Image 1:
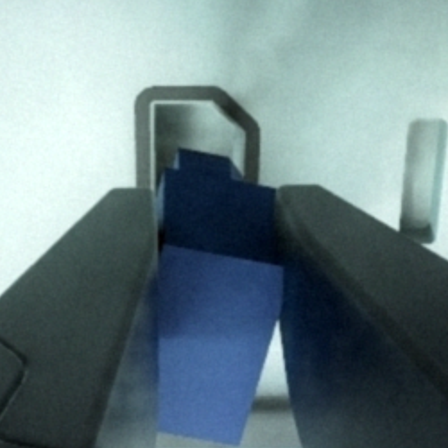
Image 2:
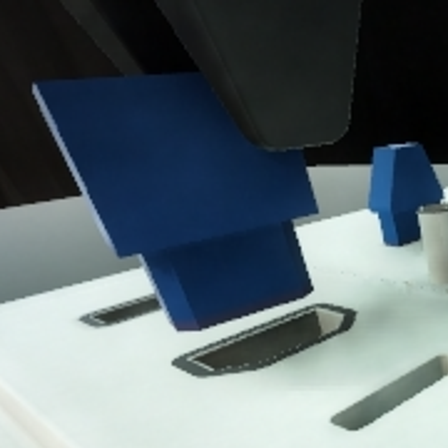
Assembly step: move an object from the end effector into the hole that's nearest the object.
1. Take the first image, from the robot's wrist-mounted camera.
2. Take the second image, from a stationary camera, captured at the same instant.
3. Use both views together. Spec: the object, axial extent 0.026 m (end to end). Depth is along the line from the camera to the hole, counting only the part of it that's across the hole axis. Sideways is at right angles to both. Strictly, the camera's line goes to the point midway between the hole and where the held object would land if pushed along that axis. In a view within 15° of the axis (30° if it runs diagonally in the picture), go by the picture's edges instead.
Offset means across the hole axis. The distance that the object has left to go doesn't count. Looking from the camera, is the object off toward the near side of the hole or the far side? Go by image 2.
Near side
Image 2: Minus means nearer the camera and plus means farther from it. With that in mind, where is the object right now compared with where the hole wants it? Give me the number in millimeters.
-0.9 mm
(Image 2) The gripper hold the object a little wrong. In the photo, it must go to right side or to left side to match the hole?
Right side
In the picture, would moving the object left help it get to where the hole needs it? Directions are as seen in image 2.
No
